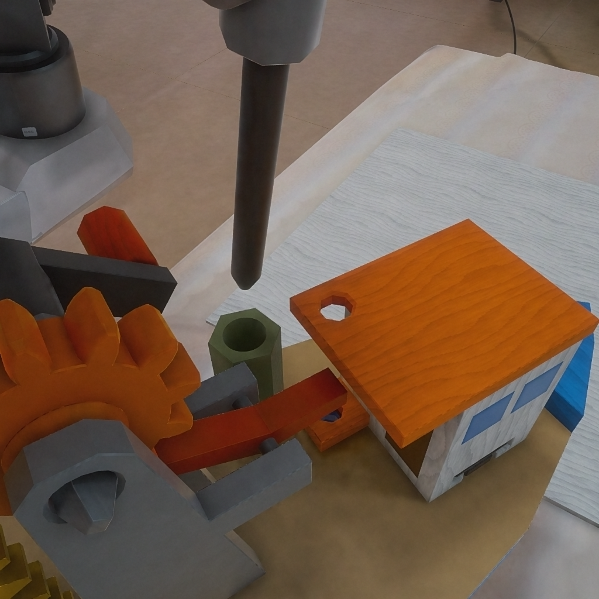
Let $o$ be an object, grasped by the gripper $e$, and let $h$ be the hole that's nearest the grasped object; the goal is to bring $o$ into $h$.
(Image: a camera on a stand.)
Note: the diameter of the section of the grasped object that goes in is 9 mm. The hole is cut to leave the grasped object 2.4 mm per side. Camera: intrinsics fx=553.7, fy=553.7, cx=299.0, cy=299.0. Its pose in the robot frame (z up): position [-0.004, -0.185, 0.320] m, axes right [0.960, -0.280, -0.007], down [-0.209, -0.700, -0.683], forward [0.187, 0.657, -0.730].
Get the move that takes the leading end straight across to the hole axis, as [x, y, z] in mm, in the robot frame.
[-2.7, -6.5, 0.0]

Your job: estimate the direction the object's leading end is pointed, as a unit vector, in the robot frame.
[-0.09, 0.21, -0.97]

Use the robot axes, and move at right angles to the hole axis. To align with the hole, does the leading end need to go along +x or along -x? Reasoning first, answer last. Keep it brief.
Move right ≈ -1.8 mm, along [0.99, -0.13, 0.00]
Move to the far side ≈ -6.7 mm, along [0.13, 0.99, 0.00]
x: -1.8 × 0.99 + -6.7 × 0.13 = -2.7 mm
=> -x

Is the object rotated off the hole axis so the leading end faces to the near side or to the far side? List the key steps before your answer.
Leading end at [244, 285]
50 mm back along its center line: [256, 162]
If it were straight, that would be at [228, 137]
The difference has a component of 22.8 px to the near side
At about 2.34 px/mm, that's 22.8 / 2.34 = 9.7 mm
Its upper end leans asin(9.7 / 50) = 11° that way, so its leading end points to the far side
=> far side

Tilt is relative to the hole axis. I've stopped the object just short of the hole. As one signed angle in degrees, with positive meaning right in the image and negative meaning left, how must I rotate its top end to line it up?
-7°

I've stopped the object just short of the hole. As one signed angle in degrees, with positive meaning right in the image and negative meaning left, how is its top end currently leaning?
7°

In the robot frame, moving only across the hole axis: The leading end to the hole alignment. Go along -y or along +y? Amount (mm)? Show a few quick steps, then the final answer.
Move right ≈ -1.8 mm, along [0.99, -0.13, 0.00]
Move to the far side ≈ -6.7 mm, along [0.13, 0.99, 0.00]
y: -1.8 × -0.13 + -6.7 × 0.99 = -6.4 mm
=> 6.4 mm -y

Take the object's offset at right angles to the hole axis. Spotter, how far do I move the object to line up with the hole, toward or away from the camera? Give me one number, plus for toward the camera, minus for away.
+6.7 mm

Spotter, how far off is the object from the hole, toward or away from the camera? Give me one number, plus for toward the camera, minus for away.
-6.7 mm
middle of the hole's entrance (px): [244, 334]
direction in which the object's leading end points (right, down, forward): [-0.14, 0.54, 0.83]
